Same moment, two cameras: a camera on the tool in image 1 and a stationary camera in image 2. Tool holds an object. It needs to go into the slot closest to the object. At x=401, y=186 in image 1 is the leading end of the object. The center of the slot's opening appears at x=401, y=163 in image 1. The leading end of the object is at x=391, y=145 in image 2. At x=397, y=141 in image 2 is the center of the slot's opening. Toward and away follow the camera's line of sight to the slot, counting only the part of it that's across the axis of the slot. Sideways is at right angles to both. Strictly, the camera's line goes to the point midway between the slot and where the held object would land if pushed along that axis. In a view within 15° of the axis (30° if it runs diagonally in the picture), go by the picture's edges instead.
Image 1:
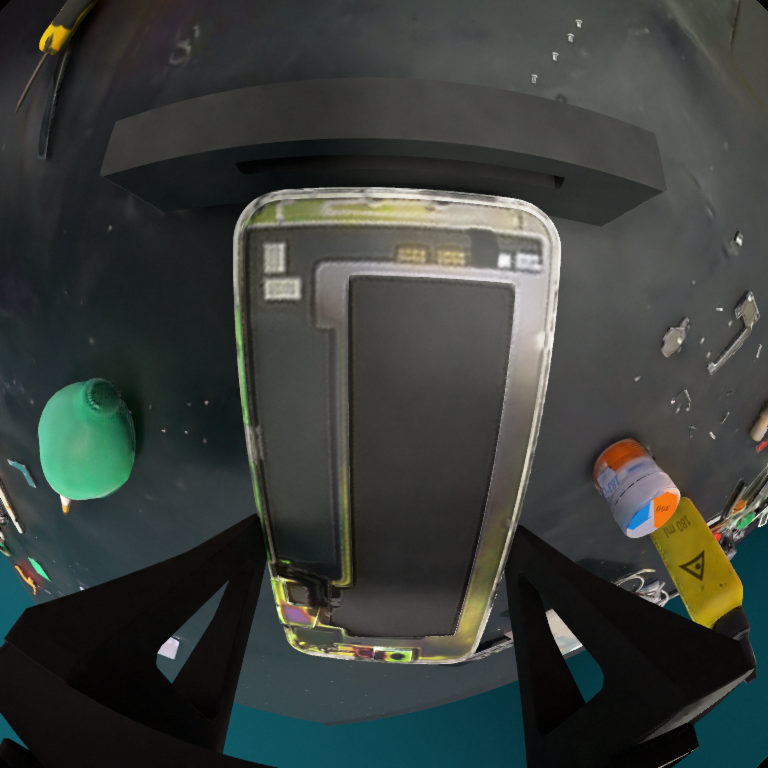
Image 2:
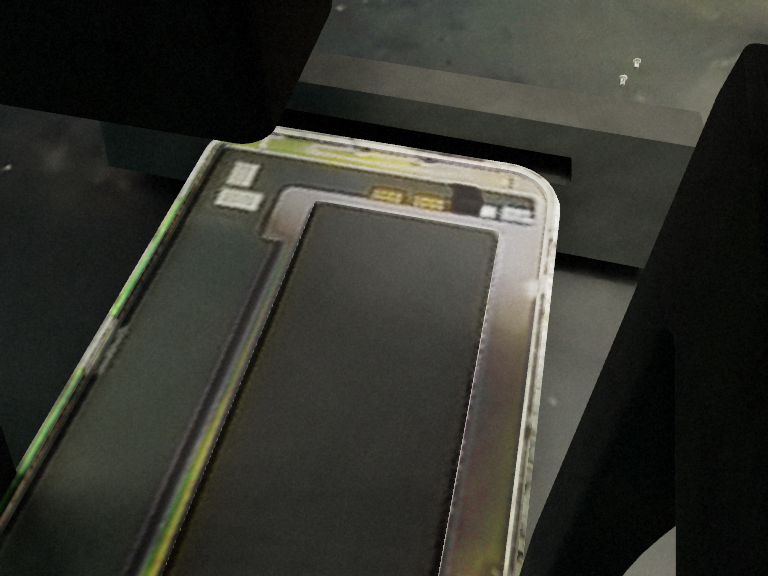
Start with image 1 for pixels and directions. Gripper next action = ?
Swing the object's tail end 13° nearer to the camera, pivoting on its leading end. Move the object 3 mm further from the camera. Then push it straight in.
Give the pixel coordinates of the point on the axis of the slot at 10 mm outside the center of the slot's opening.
x=400, y=200
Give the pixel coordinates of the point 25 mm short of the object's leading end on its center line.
x=396, y=296
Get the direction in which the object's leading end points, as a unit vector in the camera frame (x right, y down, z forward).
[0.04, -0.95, -0.30]
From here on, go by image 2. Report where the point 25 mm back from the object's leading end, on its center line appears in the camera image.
x=360, y=226
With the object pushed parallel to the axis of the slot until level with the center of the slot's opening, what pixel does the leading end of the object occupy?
x=398, y=130
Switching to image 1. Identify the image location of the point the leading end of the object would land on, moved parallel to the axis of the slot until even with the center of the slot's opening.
x=402, y=157
